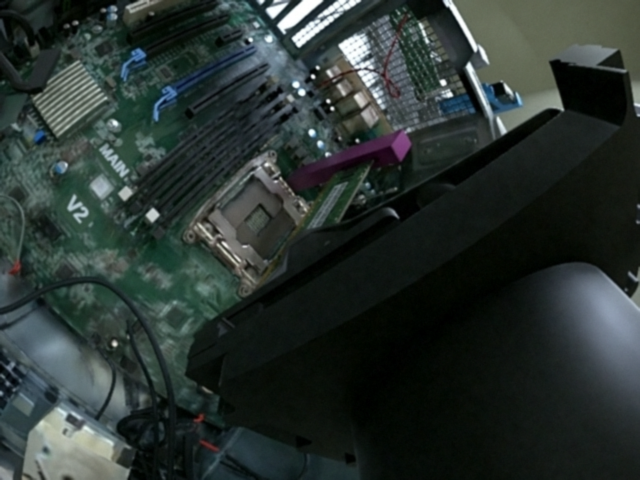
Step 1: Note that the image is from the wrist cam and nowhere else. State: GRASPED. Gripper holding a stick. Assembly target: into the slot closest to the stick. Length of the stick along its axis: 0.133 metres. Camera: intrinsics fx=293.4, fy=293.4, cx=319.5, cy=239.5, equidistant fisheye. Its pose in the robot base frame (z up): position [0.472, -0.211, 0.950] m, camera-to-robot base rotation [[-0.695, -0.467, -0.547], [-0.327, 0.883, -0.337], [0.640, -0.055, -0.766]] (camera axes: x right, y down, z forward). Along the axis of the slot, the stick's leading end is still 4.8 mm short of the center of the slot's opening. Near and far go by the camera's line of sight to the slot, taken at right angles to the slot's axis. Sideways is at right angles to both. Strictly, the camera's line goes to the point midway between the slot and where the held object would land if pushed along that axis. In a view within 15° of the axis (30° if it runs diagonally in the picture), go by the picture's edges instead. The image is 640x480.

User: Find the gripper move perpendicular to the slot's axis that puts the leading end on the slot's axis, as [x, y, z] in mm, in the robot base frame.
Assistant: [-1.2, 0.4, 0.9]
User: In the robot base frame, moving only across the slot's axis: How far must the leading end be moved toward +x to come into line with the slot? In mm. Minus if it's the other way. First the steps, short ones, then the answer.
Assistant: Move to the right ≈ 1.6 mm, along [-0.87, 0.26, 0.43]
Move away from the viewer ≈ -0.3 mm, along [-0.41, 0.12, -0.90]
x: 1.6 × -0.87 + -0.3 × -0.41 = -1.3 mm
Answer: -1.3
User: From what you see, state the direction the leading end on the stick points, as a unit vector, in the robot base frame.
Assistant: [-0.27, -0.95, -0.12]
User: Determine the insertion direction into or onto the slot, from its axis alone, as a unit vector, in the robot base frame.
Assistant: [-0.29, -0.96, 0.00]
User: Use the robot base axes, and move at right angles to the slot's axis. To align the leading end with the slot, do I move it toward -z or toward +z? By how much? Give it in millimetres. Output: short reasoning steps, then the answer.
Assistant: Move to the right ≈ 1.6 mm, along [-0.87, 0.26, 0.43]
Move away from the viewer ≈ -0.3 mm, along [-0.41, 0.12, -0.90]
z: 1.6 × 0.43 + -0.3 × -0.9 = 1.0 mm
Answer: +z, 1.0 mm
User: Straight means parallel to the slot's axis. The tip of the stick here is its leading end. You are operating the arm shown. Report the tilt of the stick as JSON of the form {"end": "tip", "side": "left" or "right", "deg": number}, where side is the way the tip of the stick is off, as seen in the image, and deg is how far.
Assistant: {"end": "tip", "side": "left", "deg": 4}
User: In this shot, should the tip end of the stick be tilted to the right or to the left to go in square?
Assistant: It should be tilted to the right.
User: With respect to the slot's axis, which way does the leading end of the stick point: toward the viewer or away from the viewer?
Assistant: Away
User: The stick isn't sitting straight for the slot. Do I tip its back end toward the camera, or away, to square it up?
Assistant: Away
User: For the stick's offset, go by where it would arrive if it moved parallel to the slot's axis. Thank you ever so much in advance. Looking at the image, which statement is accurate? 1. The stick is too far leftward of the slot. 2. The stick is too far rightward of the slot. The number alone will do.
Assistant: 1
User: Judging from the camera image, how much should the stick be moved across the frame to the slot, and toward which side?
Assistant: 1.6 mm toward the right
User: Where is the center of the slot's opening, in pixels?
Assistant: (358, 164)
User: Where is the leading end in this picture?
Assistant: (353, 167)
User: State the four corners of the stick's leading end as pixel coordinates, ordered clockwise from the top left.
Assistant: (333, 173), (373, 159), (374, 160), (335, 175)
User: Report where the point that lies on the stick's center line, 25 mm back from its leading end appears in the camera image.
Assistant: (337, 192)
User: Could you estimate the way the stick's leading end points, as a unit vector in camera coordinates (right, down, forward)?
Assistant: [0.43, -0.71, 0.56]
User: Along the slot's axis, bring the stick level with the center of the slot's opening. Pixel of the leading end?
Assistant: (356, 163)
